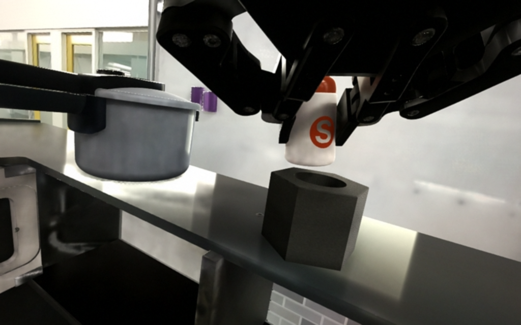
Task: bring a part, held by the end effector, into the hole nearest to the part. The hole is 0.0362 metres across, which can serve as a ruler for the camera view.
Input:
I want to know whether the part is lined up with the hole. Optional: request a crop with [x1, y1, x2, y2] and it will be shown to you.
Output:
[260, 70, 380, 190]
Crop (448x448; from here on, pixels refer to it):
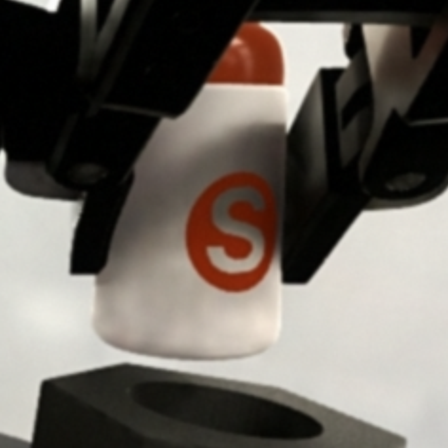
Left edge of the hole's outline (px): (127, 388)
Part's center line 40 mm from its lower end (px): (196, 122)
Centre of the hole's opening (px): (223, 408)
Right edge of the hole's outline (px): (323, 427)
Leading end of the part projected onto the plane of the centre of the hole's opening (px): (172, 395)
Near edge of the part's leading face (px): (176, 363)
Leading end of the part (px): (182, 341)
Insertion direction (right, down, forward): [-0.15, 0.97, 0.19]
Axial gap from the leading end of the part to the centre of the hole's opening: 11 mm
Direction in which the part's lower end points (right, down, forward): [-0.01, 0.97, 0.25]
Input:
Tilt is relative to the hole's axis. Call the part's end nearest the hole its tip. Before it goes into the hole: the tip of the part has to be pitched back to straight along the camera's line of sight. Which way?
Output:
Toward the lens
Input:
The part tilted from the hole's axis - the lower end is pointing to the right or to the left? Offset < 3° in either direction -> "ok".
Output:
Right
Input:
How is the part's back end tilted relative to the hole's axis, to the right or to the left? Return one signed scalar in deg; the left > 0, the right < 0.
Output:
7
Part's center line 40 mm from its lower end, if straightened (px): (223, 125)
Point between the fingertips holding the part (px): (184, 229)
